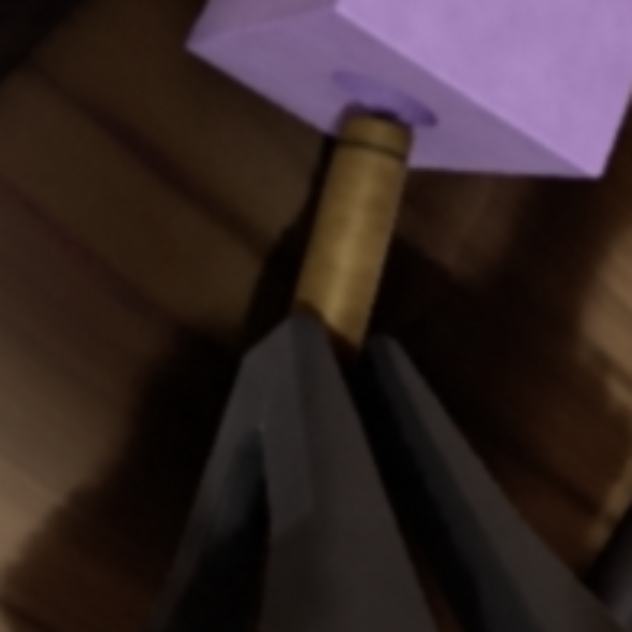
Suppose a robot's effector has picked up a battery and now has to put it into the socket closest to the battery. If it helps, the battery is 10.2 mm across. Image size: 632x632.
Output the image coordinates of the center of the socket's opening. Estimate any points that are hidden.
(384, 99)

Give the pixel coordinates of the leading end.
(381, 117)

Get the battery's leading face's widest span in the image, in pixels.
72

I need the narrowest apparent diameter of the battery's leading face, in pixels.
16

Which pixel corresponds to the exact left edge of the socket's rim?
(331, 74)

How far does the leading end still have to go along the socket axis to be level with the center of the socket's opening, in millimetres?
1.3 mm

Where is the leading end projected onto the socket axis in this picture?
(380, 107)

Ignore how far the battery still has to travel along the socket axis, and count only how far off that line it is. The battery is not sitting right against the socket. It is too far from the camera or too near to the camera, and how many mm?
Too far from the camera, by 4.9 mm.

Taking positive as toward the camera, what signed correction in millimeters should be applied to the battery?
+4.9 mm
